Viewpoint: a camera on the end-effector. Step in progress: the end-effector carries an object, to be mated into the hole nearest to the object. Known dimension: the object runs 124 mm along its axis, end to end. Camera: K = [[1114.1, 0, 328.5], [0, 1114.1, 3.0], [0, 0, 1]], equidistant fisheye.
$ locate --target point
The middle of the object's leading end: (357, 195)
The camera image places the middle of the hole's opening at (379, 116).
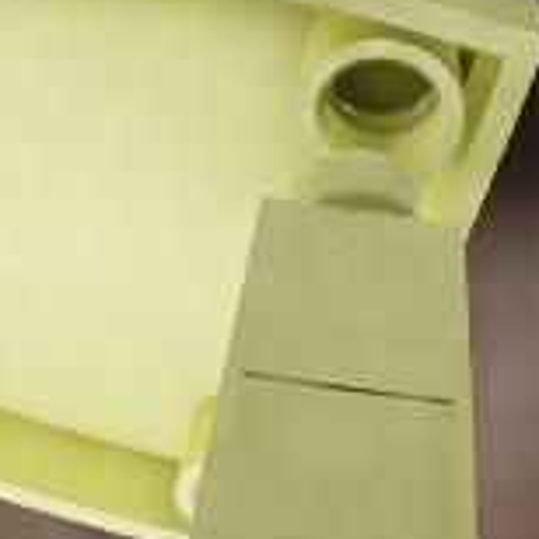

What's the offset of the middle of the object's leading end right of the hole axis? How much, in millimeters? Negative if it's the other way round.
-3.3
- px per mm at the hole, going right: 5.3
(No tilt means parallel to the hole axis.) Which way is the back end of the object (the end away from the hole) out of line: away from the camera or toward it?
Away from the camera
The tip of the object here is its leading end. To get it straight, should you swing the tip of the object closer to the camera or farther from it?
farther
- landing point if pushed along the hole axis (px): (361, 130)
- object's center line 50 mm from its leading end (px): (338, 401)
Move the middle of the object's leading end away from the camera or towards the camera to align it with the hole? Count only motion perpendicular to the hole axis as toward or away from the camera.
towards
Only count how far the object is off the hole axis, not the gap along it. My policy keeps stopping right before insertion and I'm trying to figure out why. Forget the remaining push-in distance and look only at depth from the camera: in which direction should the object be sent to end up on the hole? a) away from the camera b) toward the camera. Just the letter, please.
b
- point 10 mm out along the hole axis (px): (378, 142)
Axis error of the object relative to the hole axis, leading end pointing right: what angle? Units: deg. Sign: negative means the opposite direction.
+0.9
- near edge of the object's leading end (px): (359, 144)
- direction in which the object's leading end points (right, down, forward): [0.07, -0.41, 0.91]
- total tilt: 2.2 degrees
